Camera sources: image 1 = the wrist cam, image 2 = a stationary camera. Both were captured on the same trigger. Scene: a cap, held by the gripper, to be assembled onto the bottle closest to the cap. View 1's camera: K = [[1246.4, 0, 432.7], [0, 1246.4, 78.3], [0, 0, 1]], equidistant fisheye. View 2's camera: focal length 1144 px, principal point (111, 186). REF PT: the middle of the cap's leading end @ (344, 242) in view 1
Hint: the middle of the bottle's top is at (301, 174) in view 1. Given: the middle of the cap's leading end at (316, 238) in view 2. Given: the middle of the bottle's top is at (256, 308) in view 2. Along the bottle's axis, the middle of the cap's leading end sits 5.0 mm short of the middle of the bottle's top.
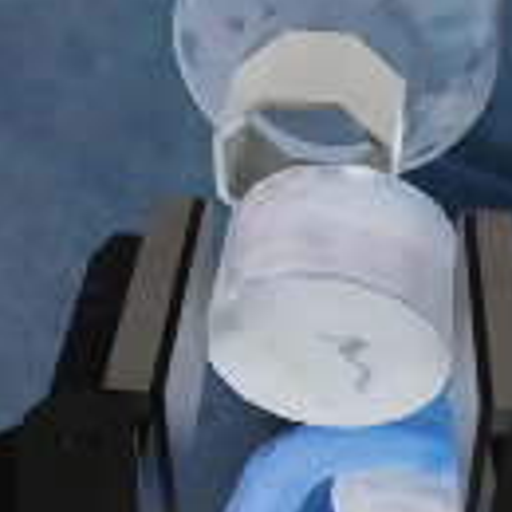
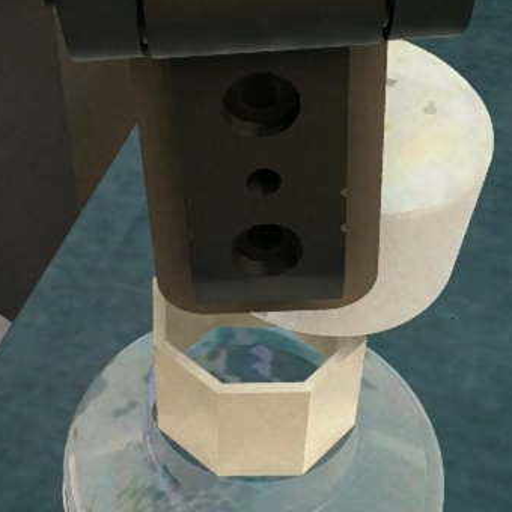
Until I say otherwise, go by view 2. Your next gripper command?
Tilt the cap's back end 6.1° to the left, pivoting on its leading end. Shift the cap 7.0 mm to the left and 7.7 mm nearer to the camera. Then guide it straight on.
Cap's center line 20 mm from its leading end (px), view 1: (327, 352)
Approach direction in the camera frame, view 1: [0.06, -0.55, 0.83]
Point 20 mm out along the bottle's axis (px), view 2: (258, 191)
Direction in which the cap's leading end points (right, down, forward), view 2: [-0.03, 0.72, 0.69]
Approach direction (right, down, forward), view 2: [0.07, 0.73, 0.68]
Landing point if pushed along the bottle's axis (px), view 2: (314, 265)
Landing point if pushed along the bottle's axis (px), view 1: (348, 219)
